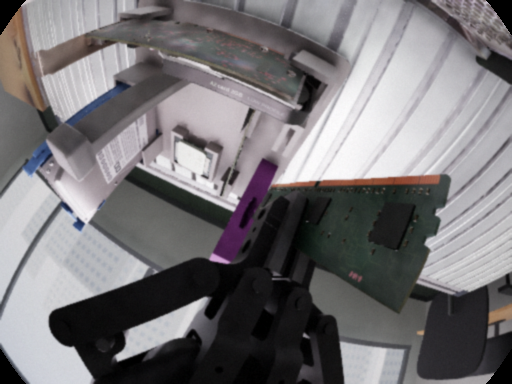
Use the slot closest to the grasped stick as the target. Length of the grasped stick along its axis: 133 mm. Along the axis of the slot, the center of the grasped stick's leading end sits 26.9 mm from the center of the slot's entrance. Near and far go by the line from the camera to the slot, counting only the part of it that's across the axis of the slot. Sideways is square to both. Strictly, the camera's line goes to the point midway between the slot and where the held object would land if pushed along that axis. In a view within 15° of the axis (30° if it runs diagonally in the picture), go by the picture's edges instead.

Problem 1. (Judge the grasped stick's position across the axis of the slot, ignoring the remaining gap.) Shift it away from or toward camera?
Away
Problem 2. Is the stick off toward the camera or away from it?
toward
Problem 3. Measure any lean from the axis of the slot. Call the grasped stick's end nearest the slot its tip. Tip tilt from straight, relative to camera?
30.7° away from the camera.
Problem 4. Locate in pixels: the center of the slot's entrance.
(248, 212)
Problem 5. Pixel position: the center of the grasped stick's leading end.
(262, 201)
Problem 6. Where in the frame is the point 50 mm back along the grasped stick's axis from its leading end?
(285, 206)
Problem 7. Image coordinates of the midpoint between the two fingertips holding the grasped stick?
(293, 216)
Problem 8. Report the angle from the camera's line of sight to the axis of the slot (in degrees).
31.7°
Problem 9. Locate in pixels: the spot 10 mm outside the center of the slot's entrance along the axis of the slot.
(252, 206)
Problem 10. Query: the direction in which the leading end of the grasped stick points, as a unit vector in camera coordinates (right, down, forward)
[-0.22, -0.01, 0.98]
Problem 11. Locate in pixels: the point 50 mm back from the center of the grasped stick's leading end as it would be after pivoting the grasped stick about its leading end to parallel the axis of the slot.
(291, 159)
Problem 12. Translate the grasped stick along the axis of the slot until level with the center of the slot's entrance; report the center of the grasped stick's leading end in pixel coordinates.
(252, 216)
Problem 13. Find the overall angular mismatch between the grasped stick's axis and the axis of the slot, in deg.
33.0°
